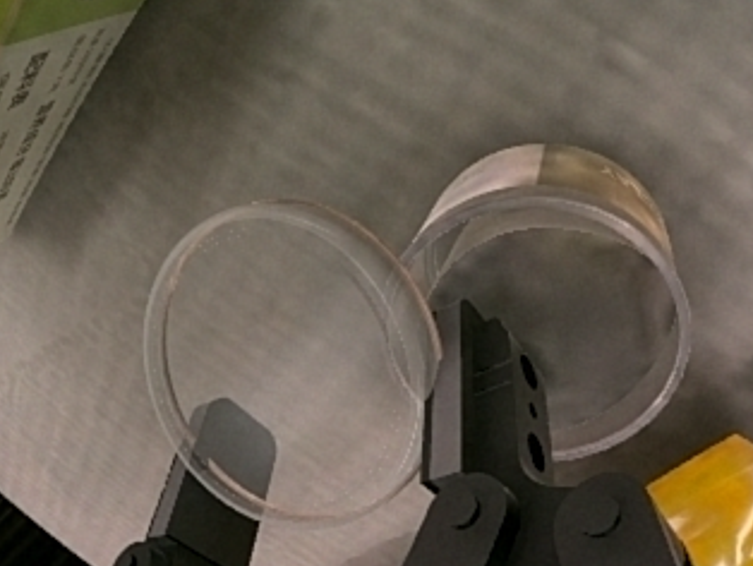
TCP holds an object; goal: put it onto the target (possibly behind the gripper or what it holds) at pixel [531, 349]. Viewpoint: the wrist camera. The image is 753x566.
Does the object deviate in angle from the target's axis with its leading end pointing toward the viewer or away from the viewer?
away

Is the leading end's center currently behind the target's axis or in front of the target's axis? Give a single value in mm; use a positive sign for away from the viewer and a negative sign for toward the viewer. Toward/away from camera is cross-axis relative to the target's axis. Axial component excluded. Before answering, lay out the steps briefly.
Leading end at (285, 367), target at (531, 349)
Gap along the axis ≈ 12.1 mm
Pushed straight on, it lands at (310, 332)
Its miss has a component of 73.3 px away from the viewer
Scale that way ≈ 4.13 px/mm
Offset = 73.3 / 4.13 = 17.7 mm
Final answer: 17.7

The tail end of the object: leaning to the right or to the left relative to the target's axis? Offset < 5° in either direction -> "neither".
left

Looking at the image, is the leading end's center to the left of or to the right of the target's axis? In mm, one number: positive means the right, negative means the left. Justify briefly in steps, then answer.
Leading end at (285, 367), target at (531, 349)
Gap along the axis ≈ 12.1 mm
Pushed straight on, it lands at (310, 332)
Its miss has a component of 209.3 px to the left
Scale that way ≈ 5.22 px/mm
Offset = 209.3 / 5.22 = 40.1 mm
Final answer: -40.1
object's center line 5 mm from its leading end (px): (270, 373)
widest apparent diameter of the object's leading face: 330 px
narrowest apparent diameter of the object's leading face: 272 px
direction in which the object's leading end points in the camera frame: [0.54, 0.02, 0.84]
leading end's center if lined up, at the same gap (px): (523, 391)
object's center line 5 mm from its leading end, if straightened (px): (274, 382)
